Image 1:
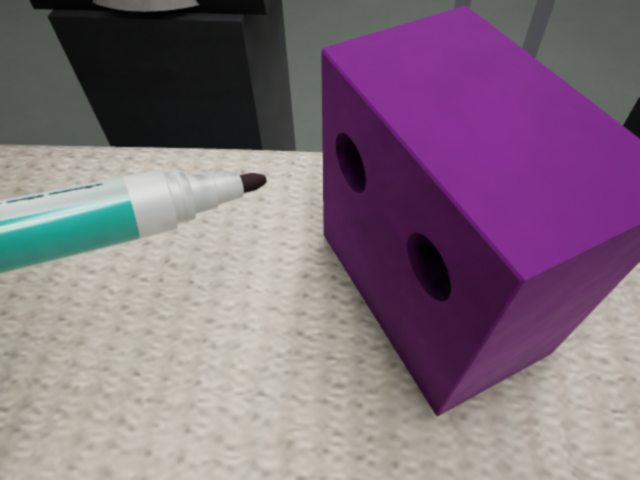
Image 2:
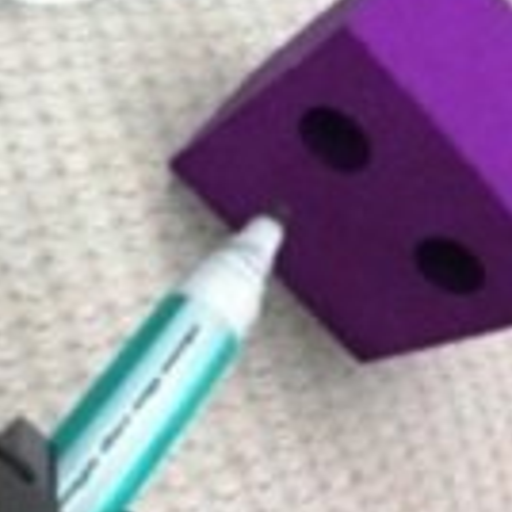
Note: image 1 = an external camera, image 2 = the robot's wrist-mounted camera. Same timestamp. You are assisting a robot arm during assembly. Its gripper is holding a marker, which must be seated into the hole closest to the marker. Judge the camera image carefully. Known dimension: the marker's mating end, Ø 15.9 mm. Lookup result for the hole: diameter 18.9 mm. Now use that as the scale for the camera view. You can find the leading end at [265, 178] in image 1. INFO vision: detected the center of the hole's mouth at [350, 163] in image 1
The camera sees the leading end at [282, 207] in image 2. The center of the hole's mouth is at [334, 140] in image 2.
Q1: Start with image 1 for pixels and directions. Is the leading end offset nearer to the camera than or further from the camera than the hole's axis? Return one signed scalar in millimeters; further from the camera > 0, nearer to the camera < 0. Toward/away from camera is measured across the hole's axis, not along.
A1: -2.8
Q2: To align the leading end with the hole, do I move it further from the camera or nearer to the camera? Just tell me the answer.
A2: Further
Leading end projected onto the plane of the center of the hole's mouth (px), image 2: [343, 128]
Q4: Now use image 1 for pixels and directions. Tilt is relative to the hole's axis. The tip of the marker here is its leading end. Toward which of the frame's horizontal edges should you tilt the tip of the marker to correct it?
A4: Toward the top edge
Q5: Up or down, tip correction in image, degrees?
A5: Up 7°
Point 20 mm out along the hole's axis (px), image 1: [289, 186]
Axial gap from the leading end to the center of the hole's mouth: 26.2 mm
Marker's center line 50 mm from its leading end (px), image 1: [70, 221]
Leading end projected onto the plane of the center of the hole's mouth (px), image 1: [348, 148]
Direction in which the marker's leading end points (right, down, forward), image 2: [0.56, -0.53, 0.64]
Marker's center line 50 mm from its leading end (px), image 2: [155, 383]
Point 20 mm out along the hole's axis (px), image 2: [289, 198]
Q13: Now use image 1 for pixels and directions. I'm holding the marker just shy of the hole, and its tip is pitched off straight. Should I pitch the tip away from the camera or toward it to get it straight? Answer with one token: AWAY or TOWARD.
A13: TOWARD
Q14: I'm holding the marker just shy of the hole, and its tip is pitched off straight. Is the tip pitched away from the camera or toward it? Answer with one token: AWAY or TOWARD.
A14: AWAY
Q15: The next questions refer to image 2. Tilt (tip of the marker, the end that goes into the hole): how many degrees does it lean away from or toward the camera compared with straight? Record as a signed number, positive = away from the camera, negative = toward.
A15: 10°
